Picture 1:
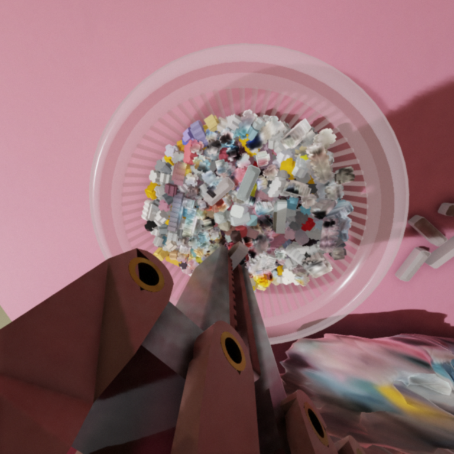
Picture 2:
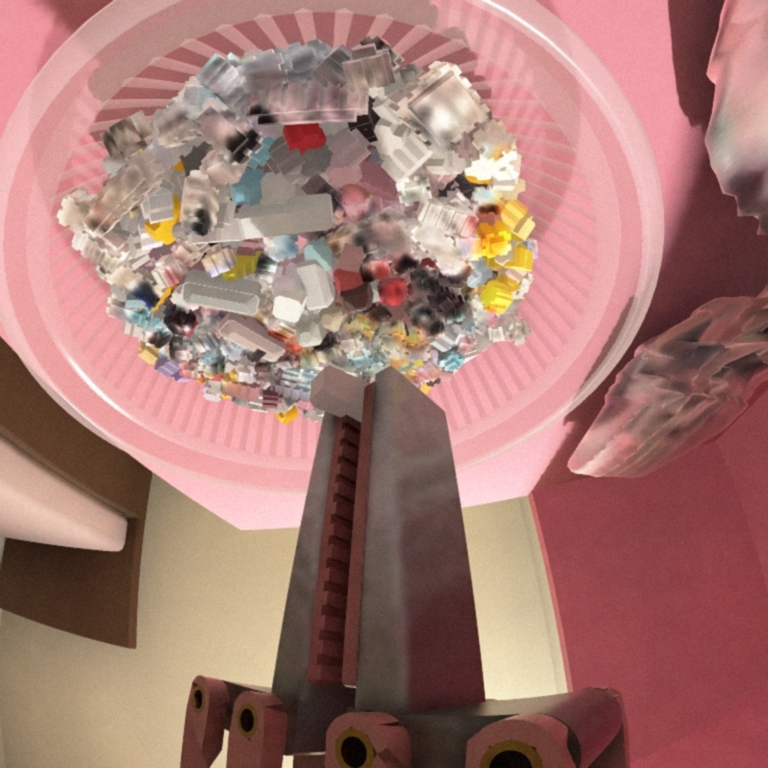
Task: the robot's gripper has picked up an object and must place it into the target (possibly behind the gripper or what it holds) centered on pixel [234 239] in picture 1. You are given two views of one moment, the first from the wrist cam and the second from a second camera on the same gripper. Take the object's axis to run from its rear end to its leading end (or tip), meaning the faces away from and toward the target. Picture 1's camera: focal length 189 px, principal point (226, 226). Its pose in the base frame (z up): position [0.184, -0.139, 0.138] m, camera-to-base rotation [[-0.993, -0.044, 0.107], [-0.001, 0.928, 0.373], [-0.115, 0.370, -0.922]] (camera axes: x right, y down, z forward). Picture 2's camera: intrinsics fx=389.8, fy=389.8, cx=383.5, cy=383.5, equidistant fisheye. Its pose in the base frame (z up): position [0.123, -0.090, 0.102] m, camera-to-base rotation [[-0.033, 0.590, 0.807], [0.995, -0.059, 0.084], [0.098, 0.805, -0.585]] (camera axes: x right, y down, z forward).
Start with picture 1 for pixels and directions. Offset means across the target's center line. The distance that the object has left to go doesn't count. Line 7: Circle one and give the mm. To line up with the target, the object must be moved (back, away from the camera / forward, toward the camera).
Forward, toward the camera, 8 mm
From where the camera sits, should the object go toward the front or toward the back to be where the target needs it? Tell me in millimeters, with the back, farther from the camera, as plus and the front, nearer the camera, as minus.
-8 mm
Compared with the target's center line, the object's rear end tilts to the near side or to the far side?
near side
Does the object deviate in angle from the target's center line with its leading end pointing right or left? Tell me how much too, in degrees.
left, 2.1°
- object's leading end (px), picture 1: (231, 256)
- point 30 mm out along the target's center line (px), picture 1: (227, 274)
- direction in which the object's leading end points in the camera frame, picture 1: [0.07, -0.31, 0.95]
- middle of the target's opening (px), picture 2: (320, 372)
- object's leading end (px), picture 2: (357, 388)
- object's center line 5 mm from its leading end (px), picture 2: (357, 407)
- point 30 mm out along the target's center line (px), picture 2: (322, 503)
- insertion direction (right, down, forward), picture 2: [-0.10, -0.81, 0.59]
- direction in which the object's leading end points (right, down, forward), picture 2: [-0.03, -0.78, 0.63]
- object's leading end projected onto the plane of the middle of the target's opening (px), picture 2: (356, 373)
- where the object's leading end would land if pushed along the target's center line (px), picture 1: (231, 252)
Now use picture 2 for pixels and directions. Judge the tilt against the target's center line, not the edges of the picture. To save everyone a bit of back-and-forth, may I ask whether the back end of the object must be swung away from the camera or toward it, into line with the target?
Away
